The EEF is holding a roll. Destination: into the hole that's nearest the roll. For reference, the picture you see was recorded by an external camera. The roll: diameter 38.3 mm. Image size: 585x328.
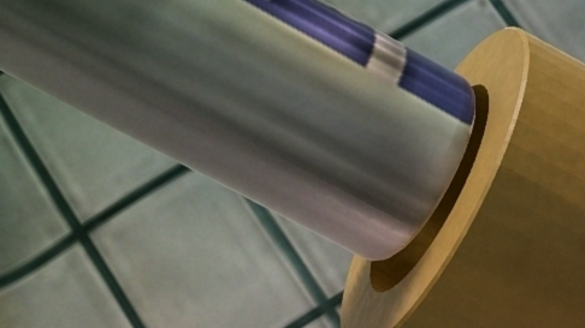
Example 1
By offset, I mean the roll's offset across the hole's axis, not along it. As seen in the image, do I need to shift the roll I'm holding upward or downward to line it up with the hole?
downward
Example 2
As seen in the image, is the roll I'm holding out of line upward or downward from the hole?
upward
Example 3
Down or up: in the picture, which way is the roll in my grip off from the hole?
up
